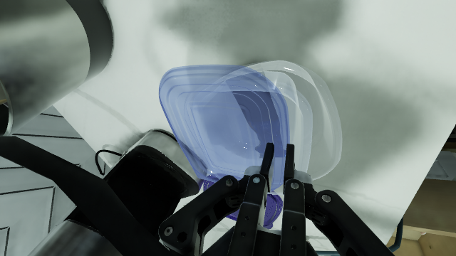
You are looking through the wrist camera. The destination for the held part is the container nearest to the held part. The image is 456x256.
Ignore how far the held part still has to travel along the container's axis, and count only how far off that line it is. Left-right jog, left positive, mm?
-26.3 mm
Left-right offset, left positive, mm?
26.3 mm
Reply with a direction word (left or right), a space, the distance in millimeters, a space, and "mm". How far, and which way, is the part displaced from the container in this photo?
left 26.3 mm
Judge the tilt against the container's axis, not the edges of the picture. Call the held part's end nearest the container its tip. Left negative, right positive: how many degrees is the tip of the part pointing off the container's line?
2°
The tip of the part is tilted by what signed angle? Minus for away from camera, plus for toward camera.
+5°
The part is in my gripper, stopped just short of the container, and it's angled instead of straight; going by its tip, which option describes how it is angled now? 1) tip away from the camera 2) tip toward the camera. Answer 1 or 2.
2
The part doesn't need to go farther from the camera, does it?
Yes, it does.
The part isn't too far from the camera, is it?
No, it isn't.
